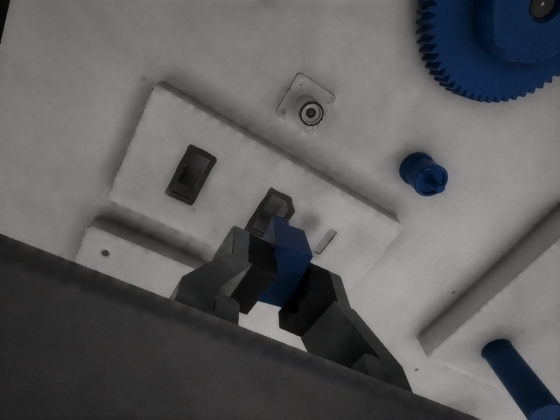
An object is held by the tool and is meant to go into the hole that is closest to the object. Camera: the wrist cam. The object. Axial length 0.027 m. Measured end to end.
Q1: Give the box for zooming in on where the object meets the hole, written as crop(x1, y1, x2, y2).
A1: crop(210, 170, 350, 310)
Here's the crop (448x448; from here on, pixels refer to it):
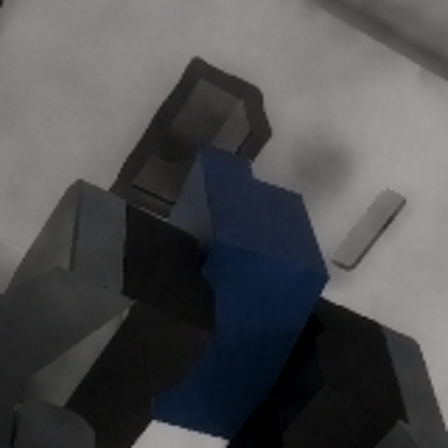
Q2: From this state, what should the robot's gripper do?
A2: Tilt the object's rear end 2° left and 3° away from the camera, pivoting on its leading end. Then slide it straight in.
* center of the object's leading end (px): [206, 212]
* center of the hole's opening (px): [196, 149]
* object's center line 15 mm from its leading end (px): [218, 280]
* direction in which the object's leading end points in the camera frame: [-0.10, -0.41, 0.91]
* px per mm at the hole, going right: 7.5
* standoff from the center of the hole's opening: 15.7 mm
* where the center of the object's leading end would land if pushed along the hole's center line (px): [200, 149]
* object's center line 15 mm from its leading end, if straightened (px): [213, 287]
